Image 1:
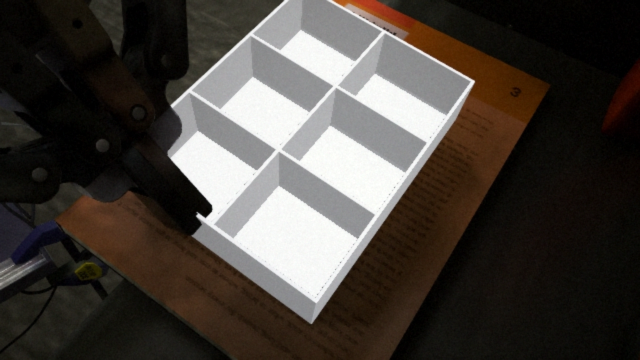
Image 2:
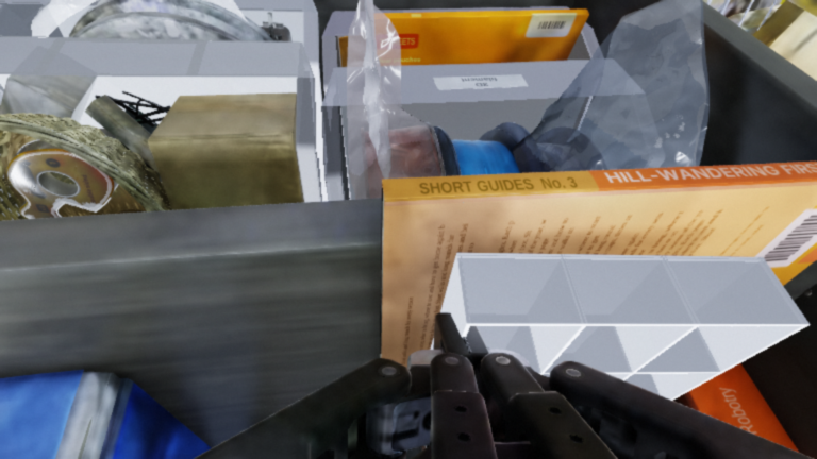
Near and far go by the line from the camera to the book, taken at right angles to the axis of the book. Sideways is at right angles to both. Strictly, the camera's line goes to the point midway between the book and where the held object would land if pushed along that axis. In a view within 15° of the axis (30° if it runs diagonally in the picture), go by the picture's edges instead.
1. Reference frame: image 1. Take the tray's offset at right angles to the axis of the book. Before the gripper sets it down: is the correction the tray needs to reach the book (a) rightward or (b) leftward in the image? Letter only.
a
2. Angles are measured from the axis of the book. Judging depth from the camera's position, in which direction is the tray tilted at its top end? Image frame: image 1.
Toward the camera's position
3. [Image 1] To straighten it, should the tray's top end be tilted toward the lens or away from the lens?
Away from the lens, 6 degrees.
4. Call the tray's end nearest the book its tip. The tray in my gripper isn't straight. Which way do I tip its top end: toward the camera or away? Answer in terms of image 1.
Away from the camera.
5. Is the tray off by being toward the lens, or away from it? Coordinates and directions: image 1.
Toward the lens, 17.9 mm.
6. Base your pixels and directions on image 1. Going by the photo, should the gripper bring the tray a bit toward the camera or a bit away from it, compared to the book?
A bit away from the camera, 17.9 mm.
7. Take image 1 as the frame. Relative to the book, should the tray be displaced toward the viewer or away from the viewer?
Away from the viewer
